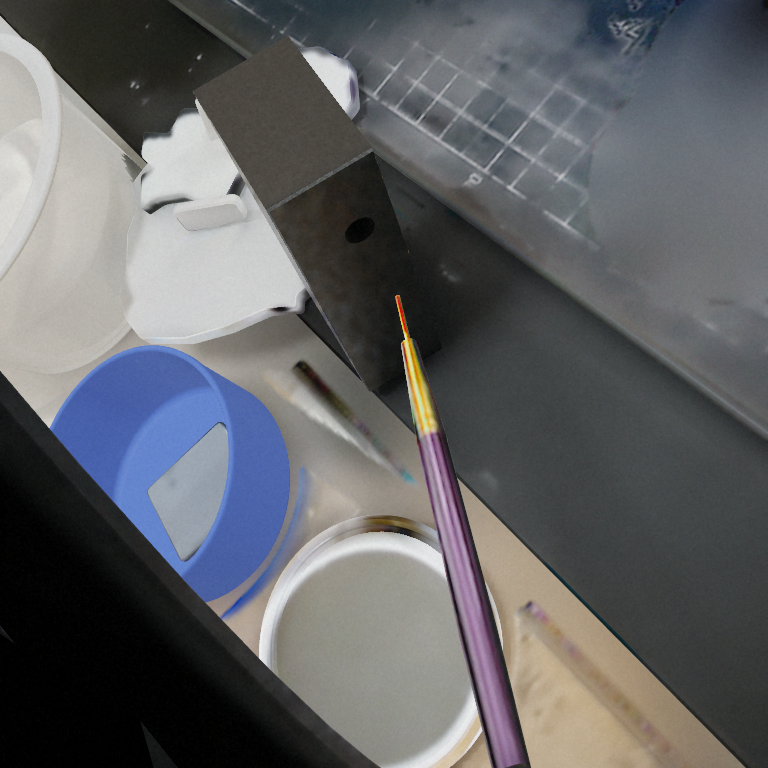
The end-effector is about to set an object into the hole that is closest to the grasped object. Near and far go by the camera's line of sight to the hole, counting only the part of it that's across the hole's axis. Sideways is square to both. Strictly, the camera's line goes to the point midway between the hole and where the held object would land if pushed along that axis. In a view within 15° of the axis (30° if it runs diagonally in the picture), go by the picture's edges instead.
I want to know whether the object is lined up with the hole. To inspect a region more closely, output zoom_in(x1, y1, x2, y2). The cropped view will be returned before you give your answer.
zoom_in(300, 190, 530, 420)
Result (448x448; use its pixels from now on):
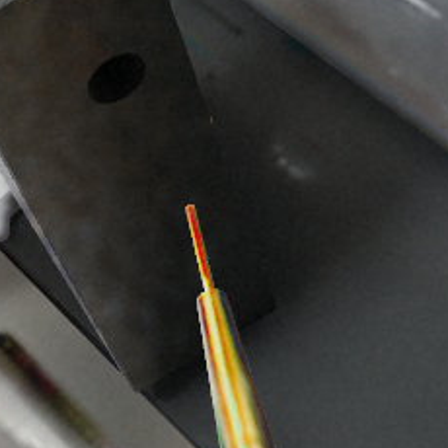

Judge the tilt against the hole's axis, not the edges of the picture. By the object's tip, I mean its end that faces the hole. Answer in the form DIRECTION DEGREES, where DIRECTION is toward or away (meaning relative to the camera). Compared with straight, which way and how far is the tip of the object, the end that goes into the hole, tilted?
away 12

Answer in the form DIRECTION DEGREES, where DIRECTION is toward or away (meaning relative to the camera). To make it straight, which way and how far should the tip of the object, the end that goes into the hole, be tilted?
toward 12

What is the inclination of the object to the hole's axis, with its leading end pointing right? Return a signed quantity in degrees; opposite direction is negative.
15

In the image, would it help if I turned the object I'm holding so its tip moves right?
No

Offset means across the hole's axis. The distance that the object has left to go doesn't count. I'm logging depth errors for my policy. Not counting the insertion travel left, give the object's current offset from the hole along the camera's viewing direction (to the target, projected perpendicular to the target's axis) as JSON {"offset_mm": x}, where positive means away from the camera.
{"offset_mm": 7.9}
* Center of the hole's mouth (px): [116, 78]
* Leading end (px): [190, 207]
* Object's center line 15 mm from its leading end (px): [215, 311]
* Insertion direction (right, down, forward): [-0.47, -0.74, 0.48]
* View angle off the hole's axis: 52°
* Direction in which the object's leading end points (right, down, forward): [-0.16, -0.77, 0.61]
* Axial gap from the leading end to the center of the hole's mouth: 13.8 mm
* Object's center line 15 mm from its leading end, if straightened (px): [258, 307]
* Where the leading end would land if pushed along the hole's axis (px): [131, 122]
